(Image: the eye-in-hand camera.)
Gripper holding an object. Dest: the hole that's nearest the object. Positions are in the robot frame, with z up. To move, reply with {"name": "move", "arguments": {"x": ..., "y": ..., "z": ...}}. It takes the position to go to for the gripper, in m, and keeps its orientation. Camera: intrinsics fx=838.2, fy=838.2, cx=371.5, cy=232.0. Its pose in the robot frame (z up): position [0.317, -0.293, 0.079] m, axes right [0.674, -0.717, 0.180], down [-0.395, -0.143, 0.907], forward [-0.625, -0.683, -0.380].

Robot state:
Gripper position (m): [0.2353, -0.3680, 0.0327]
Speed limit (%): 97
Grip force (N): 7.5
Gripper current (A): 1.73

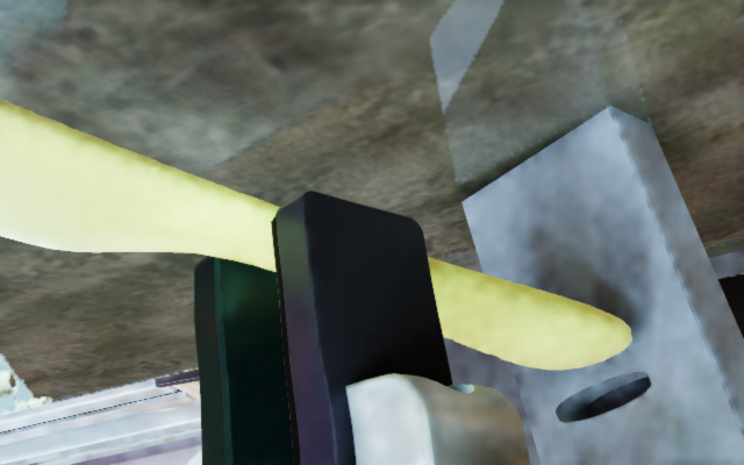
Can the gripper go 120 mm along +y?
{"name": "move", "arguments": {"x": 0.2353, "y": -0.2480, "z": 0.0327}}

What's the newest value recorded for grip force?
7.5 N
